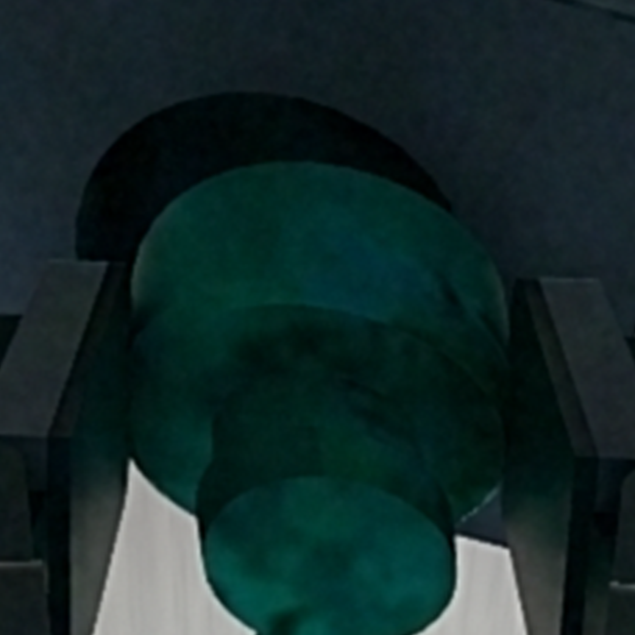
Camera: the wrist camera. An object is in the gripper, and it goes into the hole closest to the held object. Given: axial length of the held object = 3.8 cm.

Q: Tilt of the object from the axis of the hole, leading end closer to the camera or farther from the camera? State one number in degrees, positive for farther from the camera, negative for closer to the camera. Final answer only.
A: -13
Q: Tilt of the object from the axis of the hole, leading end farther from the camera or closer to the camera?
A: closer
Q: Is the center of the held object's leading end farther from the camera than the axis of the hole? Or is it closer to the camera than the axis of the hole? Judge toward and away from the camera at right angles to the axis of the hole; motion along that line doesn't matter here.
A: farther
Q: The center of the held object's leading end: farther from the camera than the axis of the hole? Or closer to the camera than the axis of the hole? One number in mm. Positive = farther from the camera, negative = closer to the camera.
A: 2
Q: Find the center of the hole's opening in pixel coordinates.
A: [272, 256]
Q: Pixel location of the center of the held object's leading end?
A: [320, 299]
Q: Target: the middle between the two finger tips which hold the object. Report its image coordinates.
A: [318, 405]
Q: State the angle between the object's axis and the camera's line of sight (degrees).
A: 35
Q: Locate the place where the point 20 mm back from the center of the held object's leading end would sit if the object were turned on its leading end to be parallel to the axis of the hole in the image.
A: [322, 388]
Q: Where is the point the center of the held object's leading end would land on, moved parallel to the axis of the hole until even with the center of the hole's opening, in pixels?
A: [319, 276]
